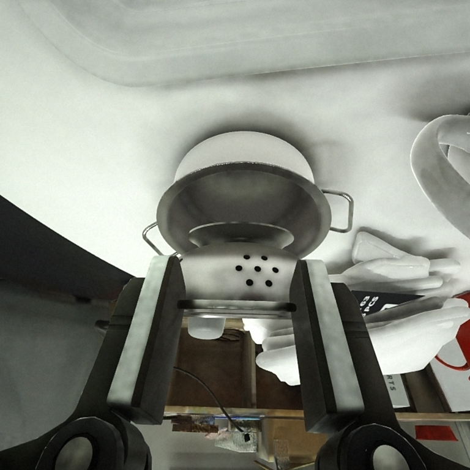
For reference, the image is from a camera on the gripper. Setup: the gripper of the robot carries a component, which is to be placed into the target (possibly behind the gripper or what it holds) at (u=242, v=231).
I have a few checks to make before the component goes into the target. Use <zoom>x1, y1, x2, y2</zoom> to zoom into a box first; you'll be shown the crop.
<zoom>70, 70, 360, 360</zoom>
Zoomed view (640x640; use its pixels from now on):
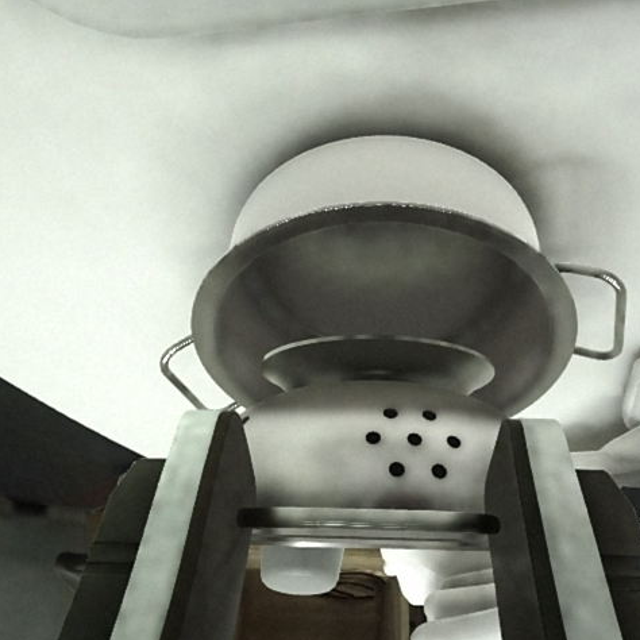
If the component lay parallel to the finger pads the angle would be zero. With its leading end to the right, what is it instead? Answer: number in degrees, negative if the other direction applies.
0
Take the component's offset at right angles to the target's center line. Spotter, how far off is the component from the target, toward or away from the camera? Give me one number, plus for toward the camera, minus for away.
+8.2 mm
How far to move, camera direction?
8.2 mm away from the camera.
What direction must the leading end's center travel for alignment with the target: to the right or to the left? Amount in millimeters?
right, 1.2 mm
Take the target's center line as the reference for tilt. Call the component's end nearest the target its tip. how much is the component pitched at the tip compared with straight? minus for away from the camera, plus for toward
+20°
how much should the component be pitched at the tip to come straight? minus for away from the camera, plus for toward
-20°
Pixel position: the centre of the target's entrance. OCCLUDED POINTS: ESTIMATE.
(381, 356)
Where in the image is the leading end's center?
(376, 372)
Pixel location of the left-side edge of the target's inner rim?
(213, 353)
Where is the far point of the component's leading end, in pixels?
(376, 398)
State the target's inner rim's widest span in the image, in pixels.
343 px
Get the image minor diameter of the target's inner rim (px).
216 px
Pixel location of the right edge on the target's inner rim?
(552, 359)
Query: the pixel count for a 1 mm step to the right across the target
3.7
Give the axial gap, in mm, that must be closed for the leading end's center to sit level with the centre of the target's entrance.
11.2 mm
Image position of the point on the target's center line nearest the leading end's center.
(381, 391)
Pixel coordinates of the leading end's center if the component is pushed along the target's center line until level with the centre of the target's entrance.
(377, 337)
